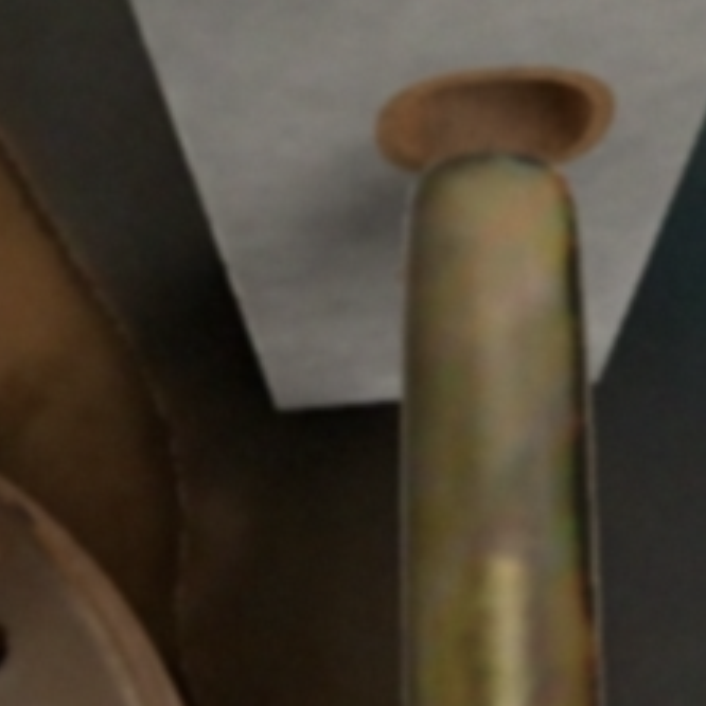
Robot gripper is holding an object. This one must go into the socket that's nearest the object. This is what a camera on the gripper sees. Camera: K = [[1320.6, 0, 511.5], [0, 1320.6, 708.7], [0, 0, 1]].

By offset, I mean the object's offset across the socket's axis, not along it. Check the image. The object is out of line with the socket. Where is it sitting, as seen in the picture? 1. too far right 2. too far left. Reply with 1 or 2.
2

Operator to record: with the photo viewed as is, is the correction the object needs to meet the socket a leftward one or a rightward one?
Rightward

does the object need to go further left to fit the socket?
no

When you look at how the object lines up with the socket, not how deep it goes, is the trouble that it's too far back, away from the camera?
No

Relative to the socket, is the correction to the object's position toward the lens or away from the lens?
Away from the lens

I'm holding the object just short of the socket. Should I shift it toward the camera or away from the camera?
I should shift it away from the camera.

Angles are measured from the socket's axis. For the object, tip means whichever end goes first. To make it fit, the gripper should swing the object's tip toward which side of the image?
Left

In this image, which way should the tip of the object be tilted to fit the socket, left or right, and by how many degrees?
Left, 5 degrees

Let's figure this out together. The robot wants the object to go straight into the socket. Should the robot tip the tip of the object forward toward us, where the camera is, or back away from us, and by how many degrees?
Back away from us, 3 degrees.
